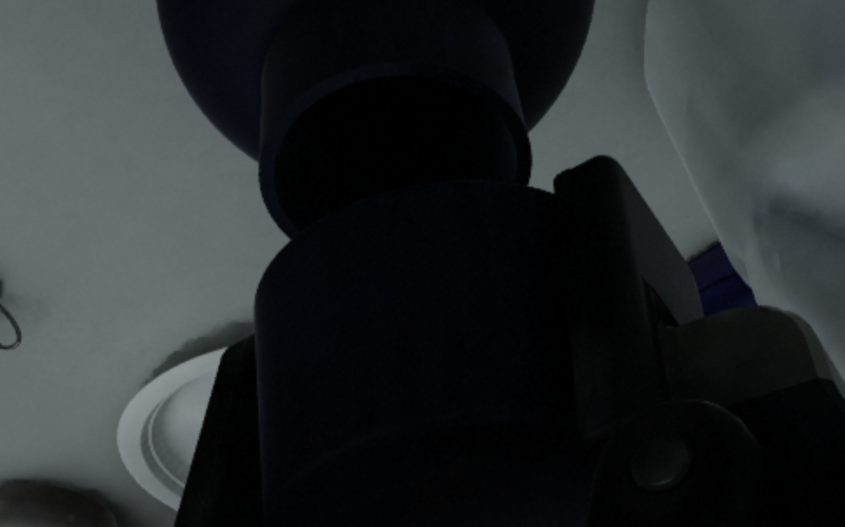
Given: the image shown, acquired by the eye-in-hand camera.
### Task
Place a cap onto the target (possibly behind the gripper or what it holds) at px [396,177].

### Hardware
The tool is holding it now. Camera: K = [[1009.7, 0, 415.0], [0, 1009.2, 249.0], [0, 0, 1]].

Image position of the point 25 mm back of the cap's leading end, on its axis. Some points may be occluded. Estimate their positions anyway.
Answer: (470, 493)
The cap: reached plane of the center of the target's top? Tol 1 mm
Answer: No
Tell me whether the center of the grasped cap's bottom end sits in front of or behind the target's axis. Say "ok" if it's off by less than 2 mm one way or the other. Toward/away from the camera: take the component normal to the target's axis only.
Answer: ok
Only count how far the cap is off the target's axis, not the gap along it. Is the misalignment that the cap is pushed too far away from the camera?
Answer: No
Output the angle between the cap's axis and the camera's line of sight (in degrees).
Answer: 57 degrees
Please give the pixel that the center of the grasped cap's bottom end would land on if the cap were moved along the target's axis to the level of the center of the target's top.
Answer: (419, 171)
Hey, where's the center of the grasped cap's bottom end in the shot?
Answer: (435, 293)
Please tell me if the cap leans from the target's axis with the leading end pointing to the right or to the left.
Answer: Left
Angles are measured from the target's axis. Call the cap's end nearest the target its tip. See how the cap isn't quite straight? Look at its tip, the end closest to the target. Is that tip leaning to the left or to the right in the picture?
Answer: Left
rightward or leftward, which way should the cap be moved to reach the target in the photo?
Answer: leftward
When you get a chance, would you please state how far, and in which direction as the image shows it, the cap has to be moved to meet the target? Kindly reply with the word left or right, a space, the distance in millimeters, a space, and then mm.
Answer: left 3.1 mm
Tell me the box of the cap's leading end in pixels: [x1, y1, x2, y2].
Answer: [253, 175, 614, 381]
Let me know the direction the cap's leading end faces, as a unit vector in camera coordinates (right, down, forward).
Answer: [-0.13, -0.80, 0.58]
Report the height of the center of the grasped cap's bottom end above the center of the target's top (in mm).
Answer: 21.9 mm
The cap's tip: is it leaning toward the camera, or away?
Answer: toward
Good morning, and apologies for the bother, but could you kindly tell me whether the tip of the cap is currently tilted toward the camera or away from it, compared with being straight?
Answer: Toward
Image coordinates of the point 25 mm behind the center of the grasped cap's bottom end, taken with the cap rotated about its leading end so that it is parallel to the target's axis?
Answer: (458, 477)
